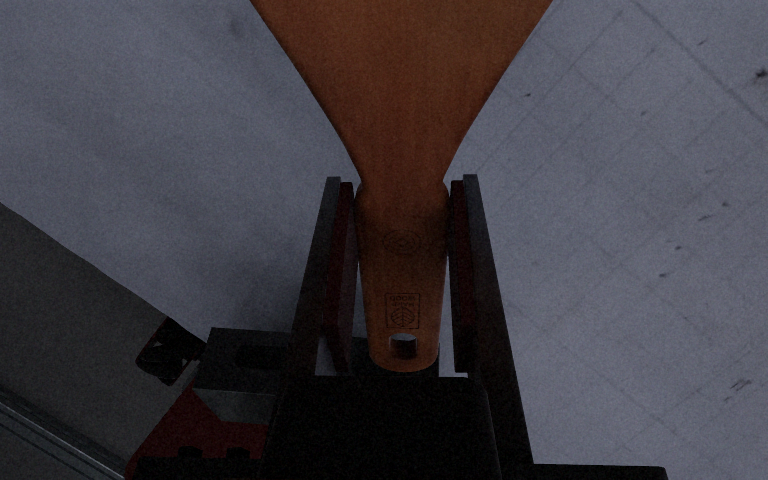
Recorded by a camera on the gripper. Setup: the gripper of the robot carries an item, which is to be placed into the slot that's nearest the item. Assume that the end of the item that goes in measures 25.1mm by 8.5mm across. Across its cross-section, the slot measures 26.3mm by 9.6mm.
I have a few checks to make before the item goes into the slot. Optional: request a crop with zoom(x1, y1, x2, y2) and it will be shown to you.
zoom(320, 190, 520, 390)
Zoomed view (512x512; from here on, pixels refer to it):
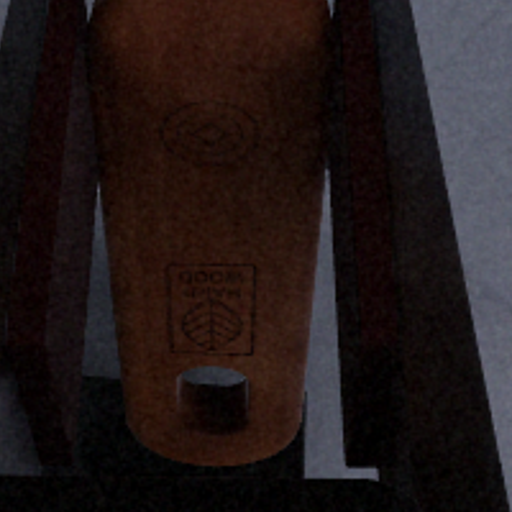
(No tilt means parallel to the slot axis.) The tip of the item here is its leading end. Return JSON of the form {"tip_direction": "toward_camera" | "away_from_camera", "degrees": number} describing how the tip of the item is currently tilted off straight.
{"tip_direction": "toward_camera", "degrees": 4}
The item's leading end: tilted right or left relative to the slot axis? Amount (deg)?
0 deg
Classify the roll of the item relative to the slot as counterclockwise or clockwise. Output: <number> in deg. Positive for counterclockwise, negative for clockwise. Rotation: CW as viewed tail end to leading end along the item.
3
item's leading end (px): (213, 446)
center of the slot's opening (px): (167, 450)
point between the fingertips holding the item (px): (210, 54)
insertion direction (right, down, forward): [0.04, 0.59, 0.81]
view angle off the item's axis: 27 deg
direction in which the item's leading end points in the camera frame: [0.03, 0.65, 0.76]
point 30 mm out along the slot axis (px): (160, 361)
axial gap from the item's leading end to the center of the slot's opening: 1.6 mm
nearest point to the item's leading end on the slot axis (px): (167, 446)
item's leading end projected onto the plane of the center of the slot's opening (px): (213, 451)
